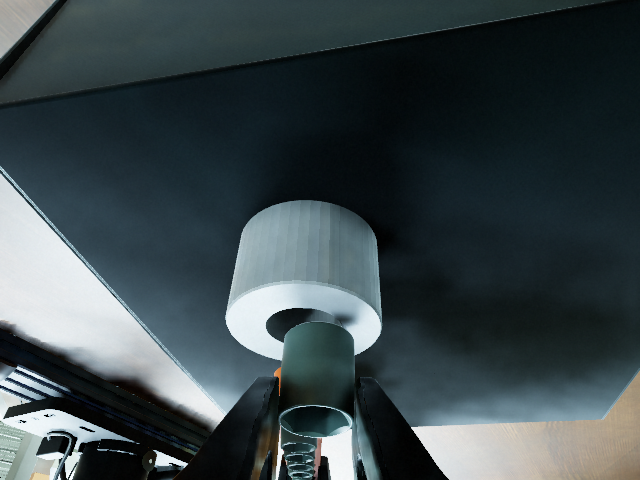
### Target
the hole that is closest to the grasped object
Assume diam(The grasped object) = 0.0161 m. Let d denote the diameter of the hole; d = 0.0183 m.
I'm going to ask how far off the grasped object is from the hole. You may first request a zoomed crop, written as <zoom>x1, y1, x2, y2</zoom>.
<zoom>210, 200, 440, 430</zoom>
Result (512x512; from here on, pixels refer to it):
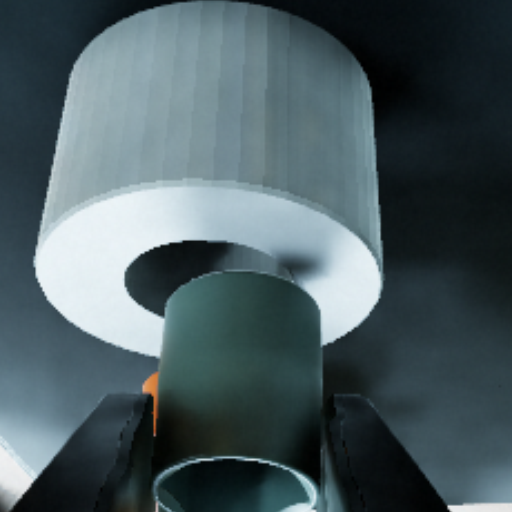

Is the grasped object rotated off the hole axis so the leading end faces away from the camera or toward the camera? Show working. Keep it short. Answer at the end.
Leading end at [243, 312]
10 mm back along its center line: [239, 401]
If it were straight, that would be at [239, 405]
The difference has a component of 2.9 px toward the camera
At about 4.39 px/mm, that's 2.9 / 4.39 = 0.7 mm
Its rear end leans asin(0.7 / 10) = 4° that way, so its leading end points away from the camera
Final answer: Away

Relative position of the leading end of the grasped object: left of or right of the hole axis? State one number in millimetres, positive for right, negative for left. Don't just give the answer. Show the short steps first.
Leading end at [243, 312], hole at [208, 286]
Gap along the axis ≈ 4.2 mm
Pushed straight in, it lands at [244, 276]
Its miss has a component of 35.3 px right
Scale that way ≈ 9.37 px/mm
Offset = 35.3 / 9.37 = 3.8 mm
Final answer: 3.8

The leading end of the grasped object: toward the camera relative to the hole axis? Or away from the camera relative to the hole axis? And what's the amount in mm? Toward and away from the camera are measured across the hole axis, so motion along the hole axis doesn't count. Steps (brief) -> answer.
Leading end at [243, 312], hole at [208, 286]
Gap along the axis ≈ 4.2 mm
Pushed straight in, it lands at [244, 276]
Its miss has a component of 11.3 px toward the camera
Scale that way ≈ 4.81 px/mm
Offset = 11.3 / 4.81 = 2.3 mm
Final answer: Toward, 2.3 mm

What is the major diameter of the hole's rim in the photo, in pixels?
170 px

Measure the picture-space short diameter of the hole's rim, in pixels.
87 px

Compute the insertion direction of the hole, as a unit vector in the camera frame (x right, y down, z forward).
[0.03, -0.75, 0.66]

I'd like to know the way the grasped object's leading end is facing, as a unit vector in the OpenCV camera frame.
[0.04, -0.71, 0.71]
